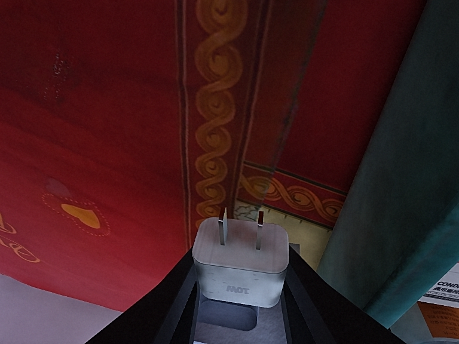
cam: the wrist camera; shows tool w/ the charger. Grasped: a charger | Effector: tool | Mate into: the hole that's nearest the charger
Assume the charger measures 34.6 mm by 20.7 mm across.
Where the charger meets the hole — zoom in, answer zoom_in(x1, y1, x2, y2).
zoom_in(130, 114, 360, 344)
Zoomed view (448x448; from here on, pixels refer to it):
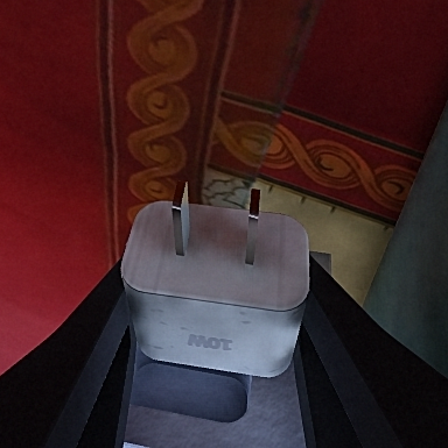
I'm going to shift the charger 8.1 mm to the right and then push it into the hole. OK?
No. That move goes the wrong way. Move the charger 8.1 mm to the left. Then push it straight in.
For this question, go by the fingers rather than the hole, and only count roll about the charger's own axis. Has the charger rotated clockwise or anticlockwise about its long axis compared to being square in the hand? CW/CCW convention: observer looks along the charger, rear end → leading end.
Clockwise
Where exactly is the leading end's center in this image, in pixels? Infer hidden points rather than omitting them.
(215,323)
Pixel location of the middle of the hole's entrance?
(183,367)
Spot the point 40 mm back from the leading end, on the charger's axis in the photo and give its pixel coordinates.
(216,218)
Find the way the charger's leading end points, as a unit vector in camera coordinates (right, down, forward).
[0.03, 0.75, 0.66]
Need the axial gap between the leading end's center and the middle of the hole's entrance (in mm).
23.4 mm
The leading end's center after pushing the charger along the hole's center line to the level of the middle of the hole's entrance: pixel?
(214,367)
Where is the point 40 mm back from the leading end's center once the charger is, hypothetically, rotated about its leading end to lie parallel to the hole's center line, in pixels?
(218,213)
